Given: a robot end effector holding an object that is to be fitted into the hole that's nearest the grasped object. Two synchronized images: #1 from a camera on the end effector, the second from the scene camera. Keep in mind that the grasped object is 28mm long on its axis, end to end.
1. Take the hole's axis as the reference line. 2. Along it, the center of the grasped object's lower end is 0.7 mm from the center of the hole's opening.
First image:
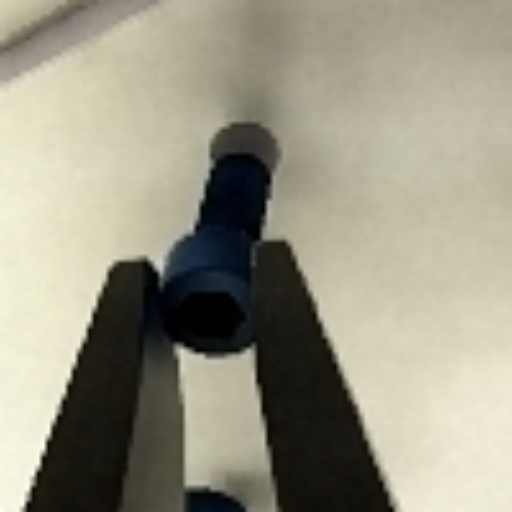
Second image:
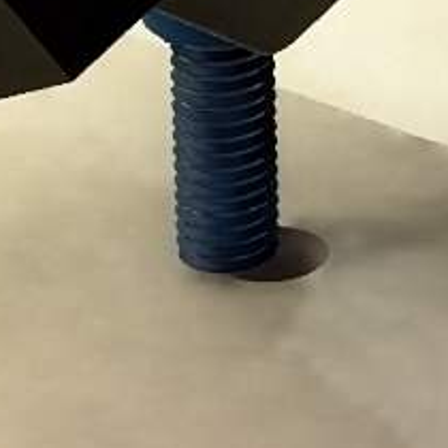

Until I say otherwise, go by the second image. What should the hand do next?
Move the object 3 mm right. Then guide it straight in.
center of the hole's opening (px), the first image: (245, 153)
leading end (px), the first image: (240, 177)
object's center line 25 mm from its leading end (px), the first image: (214, 296)
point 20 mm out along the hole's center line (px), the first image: (226, 247)
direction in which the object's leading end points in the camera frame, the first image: [0.10, -0.54, 0.83]
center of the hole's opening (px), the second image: (271, 252)
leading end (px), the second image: (228, 249)
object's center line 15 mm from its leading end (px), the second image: (223, 77)
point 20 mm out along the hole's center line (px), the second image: (258, 24)
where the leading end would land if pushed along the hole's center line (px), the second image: (228, 257)
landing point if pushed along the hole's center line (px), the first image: (240, 174)
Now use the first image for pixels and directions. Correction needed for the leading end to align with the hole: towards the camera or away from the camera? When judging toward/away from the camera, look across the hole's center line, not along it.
towards
